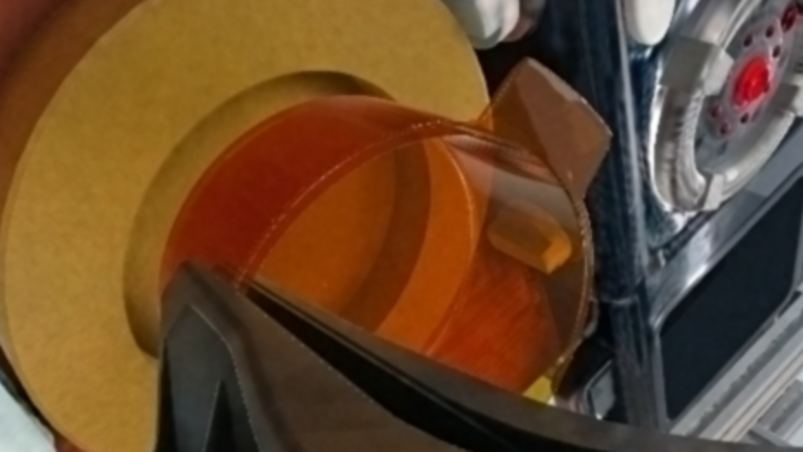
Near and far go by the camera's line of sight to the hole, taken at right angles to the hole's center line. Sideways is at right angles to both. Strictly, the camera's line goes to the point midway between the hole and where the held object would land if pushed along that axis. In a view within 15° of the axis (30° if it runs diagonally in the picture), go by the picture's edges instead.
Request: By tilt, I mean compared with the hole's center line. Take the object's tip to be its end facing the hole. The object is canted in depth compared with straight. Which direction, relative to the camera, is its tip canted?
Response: Away from the camera
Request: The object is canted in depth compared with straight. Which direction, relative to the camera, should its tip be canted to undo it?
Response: Toward the camera
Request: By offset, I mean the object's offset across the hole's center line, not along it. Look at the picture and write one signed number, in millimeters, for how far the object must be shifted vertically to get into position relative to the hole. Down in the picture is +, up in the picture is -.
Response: +0.7 mm
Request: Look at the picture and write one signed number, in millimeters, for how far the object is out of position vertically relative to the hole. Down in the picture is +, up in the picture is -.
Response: -0.7 mm
